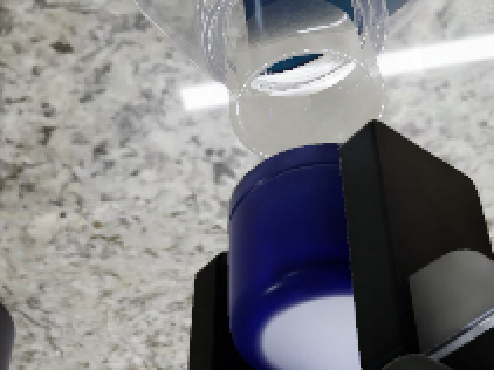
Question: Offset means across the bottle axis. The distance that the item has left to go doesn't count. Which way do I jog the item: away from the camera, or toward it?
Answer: toward

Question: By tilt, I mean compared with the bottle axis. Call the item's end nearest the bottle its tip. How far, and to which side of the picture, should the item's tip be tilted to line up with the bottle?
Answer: 3.6° to the left
